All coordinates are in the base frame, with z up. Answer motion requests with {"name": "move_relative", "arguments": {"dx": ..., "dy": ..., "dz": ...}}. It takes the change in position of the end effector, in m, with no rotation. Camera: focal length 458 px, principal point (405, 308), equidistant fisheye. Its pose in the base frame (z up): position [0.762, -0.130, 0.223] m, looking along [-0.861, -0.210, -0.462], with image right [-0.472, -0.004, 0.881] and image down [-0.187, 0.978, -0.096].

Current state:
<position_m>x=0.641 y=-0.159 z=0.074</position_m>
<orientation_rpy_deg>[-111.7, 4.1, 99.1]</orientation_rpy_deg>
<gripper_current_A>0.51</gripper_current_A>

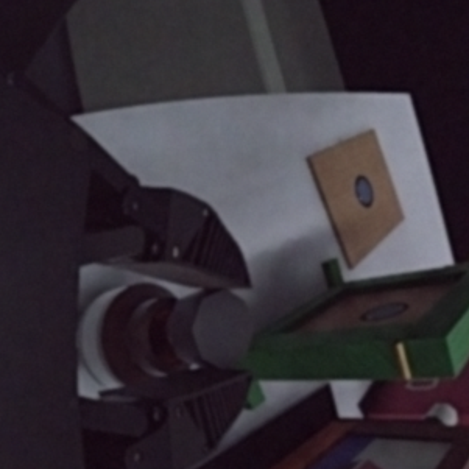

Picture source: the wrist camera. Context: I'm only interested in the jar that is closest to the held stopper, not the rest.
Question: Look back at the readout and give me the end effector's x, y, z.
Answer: x=0.641 y=-0.159 z=0.074
